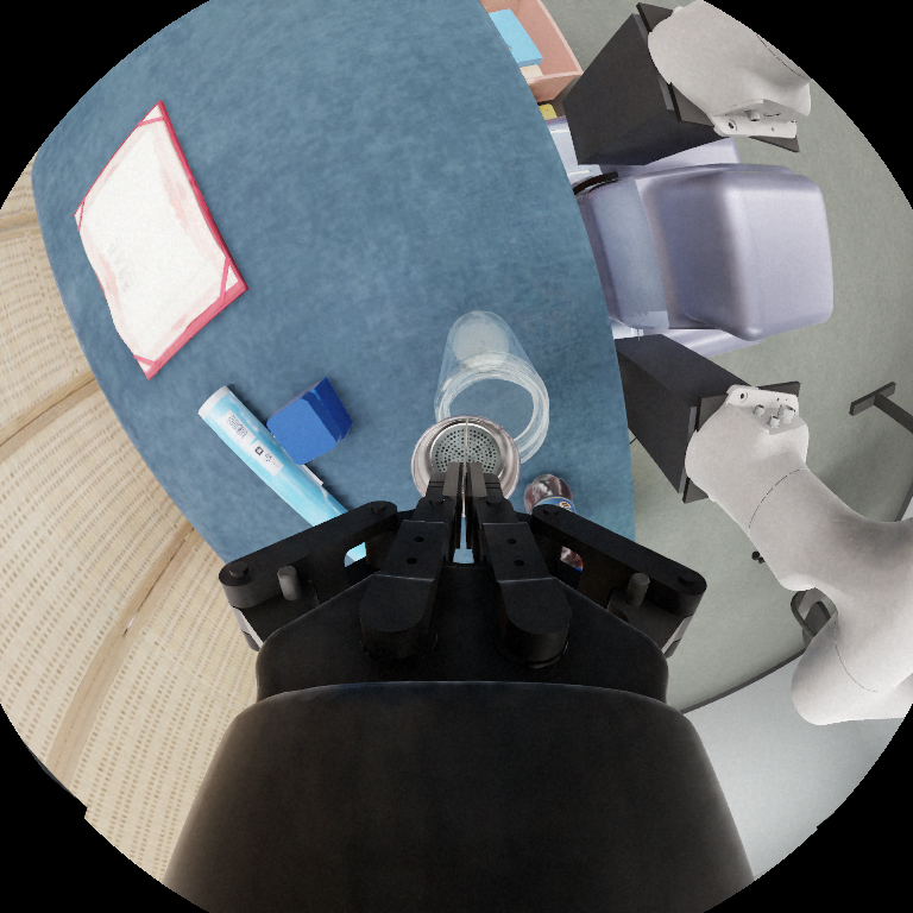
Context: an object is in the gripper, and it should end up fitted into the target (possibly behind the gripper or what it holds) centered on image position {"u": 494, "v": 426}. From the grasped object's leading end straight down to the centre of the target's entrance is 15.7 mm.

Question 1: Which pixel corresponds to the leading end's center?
[465, 458]
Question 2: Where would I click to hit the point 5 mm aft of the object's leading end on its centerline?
[465, 461]
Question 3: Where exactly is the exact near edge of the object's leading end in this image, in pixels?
[461, 416]
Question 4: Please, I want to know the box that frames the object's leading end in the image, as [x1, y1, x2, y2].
[423, 416, 508, 496]
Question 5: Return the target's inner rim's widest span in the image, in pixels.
97 px
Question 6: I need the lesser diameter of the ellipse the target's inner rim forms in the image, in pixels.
86 px
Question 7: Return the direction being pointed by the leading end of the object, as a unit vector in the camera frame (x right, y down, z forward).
[0.01, -0.34, 0.94]
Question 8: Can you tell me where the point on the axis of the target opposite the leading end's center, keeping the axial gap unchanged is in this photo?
[497, 440]
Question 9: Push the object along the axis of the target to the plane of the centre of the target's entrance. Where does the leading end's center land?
[465, 442]
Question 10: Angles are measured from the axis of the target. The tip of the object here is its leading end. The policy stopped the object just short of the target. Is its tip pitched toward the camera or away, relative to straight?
Its tip is pitched away from the camera.
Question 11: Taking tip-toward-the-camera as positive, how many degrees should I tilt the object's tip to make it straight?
12 degrees
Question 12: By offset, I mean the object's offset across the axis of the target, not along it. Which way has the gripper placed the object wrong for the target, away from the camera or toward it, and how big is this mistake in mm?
Away from the camera, 8.7 mm.
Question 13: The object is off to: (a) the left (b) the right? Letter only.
a
